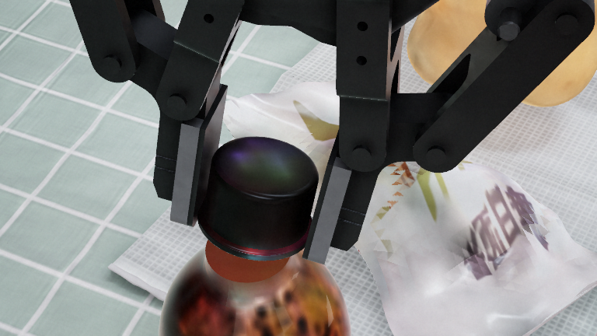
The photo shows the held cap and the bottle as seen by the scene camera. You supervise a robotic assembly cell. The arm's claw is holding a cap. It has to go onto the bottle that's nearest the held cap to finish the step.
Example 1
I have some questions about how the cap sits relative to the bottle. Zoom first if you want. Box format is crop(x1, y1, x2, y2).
crop(120, 86, 370, 336)
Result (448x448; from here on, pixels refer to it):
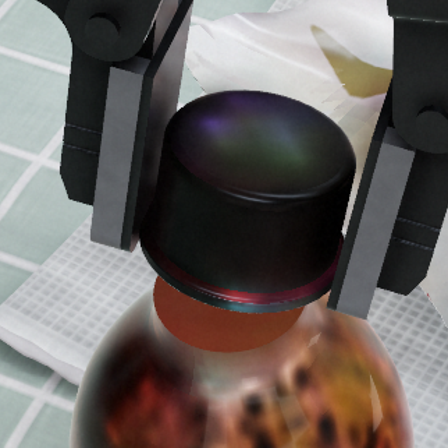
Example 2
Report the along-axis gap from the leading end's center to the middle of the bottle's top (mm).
17 mm
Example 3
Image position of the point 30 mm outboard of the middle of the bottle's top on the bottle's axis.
[220, 169]
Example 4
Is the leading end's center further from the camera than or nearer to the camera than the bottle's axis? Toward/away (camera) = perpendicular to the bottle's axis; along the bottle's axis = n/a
nearer
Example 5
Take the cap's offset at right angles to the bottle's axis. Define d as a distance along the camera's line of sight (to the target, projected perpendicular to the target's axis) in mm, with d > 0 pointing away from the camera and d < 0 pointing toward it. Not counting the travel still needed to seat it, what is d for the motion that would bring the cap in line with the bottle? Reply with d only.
5
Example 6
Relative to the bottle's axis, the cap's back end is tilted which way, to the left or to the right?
right
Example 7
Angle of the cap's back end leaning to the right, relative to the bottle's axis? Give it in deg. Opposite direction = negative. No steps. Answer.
12
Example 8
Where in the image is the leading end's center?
[242, 245]
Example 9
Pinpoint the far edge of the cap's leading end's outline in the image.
[233, 182]
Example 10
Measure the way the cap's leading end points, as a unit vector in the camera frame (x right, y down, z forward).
[-0.17, 0.81, 0.57]
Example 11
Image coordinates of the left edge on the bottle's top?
[152, 297]
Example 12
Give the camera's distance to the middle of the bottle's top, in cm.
31.4 cm
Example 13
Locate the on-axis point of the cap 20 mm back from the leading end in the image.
[261, 145]
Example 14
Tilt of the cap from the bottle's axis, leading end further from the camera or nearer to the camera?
nearer
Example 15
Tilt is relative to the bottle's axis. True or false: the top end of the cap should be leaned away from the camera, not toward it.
False
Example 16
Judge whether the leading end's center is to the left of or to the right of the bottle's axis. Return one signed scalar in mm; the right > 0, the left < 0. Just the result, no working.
3
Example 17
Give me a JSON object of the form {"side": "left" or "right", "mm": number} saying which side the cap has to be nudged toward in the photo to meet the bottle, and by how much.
{"side": "left", "mm": 3}
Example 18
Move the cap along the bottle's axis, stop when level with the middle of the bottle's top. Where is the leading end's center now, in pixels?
[246, 310]
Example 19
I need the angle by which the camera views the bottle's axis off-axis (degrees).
40°
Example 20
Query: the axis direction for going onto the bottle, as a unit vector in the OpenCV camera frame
[0.02, 0.70, 0.72]
